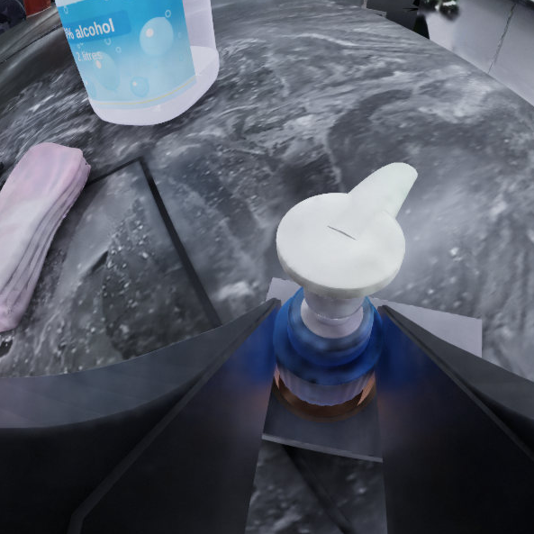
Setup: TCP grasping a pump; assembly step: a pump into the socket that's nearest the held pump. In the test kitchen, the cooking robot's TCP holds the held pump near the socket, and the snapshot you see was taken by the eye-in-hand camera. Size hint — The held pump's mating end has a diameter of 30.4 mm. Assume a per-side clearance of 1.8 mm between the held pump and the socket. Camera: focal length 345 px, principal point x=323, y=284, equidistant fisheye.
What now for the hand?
Swing the pump's top 6 degrees toward the viewer, pivoting on its bottom. Then slide it straight in.
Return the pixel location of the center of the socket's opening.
x=325, y=365
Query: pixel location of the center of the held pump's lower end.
x=325, y=360
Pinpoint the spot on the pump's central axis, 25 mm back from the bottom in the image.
x=330, y=322
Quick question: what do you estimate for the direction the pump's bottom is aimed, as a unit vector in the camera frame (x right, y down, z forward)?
[-0.04, 0.57, 0.82]
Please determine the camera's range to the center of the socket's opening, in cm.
11.4 cm
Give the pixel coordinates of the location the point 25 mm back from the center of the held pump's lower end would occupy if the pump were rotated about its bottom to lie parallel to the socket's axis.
x=332, y=332
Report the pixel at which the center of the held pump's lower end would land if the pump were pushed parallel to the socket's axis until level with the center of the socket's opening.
x=324, y=364
